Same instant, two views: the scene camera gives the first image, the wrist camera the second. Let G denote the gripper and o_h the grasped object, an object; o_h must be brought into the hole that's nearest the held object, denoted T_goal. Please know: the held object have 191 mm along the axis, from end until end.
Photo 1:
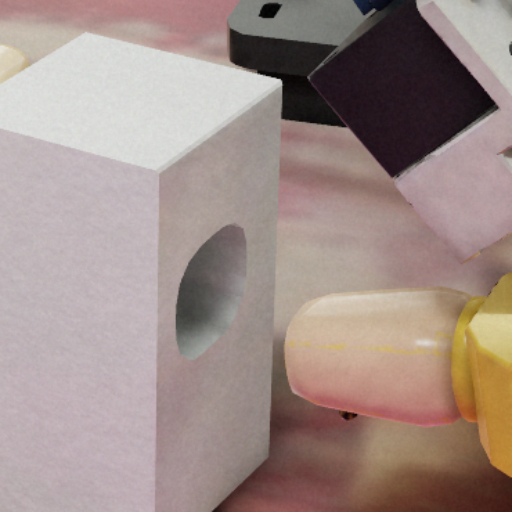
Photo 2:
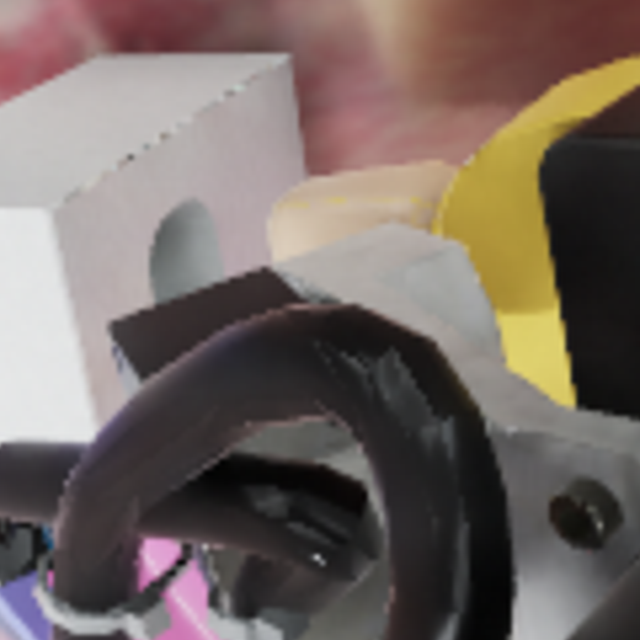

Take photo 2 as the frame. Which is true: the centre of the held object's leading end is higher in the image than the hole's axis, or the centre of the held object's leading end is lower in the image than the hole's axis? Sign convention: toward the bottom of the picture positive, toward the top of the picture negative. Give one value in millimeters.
-8
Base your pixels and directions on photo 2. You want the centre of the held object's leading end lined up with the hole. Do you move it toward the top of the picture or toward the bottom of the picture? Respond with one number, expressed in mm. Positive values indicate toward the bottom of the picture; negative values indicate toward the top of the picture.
8
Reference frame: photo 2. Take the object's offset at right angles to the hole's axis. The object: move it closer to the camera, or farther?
Closer
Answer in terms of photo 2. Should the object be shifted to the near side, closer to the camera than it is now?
Yes
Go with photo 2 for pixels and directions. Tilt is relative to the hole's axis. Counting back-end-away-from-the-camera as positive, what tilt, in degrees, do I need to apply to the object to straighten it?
12.2 degrees
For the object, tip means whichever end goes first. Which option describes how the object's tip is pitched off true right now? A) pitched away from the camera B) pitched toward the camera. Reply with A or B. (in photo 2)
A
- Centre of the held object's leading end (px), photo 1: [300, 347]
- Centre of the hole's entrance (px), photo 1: [212, 290]
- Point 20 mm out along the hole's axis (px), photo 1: [301, 317]
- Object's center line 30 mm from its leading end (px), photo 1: [444, 356]
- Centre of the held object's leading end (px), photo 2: [295, 239]
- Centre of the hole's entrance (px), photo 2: [189, 279]
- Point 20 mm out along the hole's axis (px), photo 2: [288, 285]
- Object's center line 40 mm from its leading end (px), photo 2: [489, 246]
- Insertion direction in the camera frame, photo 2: [-0.93, -0.05, 0.37]
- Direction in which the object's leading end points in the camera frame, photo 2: [-0.83, -0.04, 0.56]
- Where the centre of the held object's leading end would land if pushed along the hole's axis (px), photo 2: [209, 236]
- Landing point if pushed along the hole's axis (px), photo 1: [222, 323]
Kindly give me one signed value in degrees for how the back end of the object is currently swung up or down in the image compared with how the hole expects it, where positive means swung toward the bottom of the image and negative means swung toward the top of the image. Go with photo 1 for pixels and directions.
-12.1°
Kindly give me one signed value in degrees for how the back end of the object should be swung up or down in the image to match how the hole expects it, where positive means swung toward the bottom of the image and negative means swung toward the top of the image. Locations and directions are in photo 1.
+12.1°
